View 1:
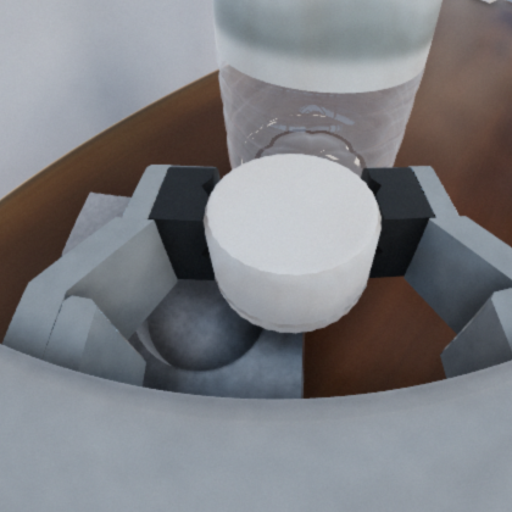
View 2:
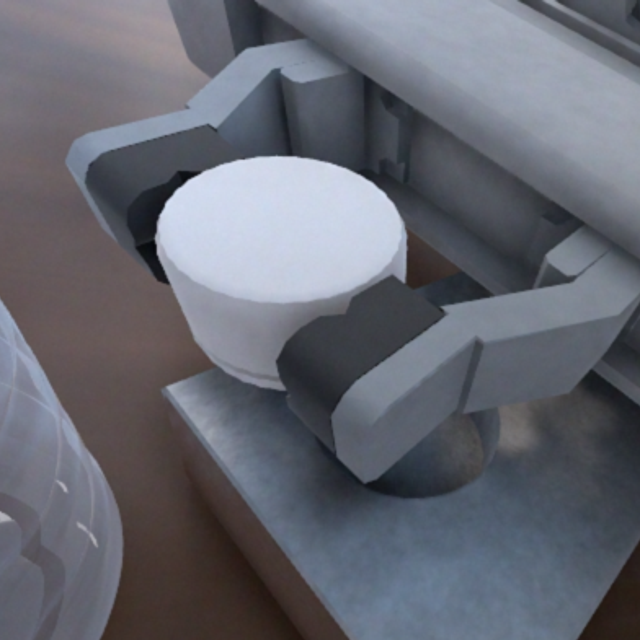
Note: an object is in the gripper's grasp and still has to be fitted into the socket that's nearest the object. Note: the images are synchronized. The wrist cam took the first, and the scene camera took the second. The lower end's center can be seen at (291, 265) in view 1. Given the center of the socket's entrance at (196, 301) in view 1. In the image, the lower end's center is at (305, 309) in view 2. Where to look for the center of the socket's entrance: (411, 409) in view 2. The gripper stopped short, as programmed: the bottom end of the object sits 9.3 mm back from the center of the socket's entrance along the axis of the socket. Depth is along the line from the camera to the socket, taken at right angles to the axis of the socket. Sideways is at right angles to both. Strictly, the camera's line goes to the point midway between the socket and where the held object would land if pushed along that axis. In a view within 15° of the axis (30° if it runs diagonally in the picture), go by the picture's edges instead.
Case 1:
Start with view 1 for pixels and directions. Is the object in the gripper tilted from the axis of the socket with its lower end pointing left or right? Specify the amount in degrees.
left, 3°

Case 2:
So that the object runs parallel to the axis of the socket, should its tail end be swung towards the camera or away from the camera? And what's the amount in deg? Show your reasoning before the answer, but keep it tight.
Lower end at (291, 265)
10 mm back along its center line: (292, 234)
If it were straight, that would be at (292, 242)
The difference has a component of 7.8 px away from the camera
At about 4.8 px/mm, that's 7.8 / 4.8 = 1.6 mm
Its tail end leans asin(1.6 / 10) = 9° that way, so its lower end points towards the camera
Answer: towards, 9°
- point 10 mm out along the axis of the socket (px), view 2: (423, 373)
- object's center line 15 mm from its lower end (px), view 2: (292, 238)
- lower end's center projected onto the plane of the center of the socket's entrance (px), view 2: (303, 347)
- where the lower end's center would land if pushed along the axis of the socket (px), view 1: (291, 282)

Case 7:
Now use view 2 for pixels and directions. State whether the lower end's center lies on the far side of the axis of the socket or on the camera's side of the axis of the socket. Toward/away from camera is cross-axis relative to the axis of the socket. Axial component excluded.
far side

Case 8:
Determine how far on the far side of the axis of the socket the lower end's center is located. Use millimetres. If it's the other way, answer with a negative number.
10.3
